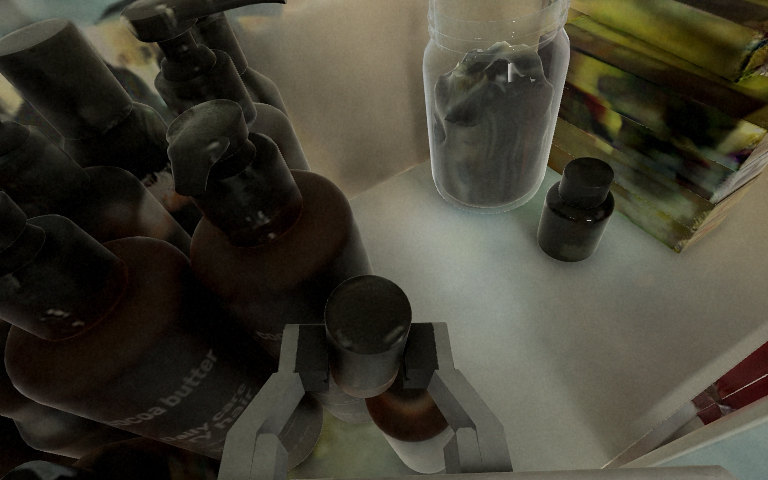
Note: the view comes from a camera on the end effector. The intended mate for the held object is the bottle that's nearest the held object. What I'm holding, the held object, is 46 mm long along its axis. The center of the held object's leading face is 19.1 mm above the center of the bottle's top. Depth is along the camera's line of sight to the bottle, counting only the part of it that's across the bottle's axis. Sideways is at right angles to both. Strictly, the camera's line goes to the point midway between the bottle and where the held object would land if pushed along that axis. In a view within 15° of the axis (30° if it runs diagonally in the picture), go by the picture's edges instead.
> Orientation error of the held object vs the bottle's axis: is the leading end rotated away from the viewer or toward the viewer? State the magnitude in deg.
away, 7 degrees

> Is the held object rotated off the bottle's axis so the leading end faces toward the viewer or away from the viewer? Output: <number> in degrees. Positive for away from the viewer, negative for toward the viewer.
7

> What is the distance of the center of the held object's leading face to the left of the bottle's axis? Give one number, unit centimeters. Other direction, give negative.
1.33

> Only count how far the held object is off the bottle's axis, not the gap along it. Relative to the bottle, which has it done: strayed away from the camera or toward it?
away

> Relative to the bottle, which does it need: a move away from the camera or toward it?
toward

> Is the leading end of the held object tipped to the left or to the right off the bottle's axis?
left

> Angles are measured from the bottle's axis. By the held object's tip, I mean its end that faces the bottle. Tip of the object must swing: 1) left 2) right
2
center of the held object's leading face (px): [364, 363]
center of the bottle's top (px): [409, 382]
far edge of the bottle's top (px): [395, 355]
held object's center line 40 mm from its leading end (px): [367, 319]
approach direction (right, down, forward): [0.17, 0.61, 0.78]
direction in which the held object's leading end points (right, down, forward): [-0.07, 0.60, 0.79]
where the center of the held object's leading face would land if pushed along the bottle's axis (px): [373, 378]
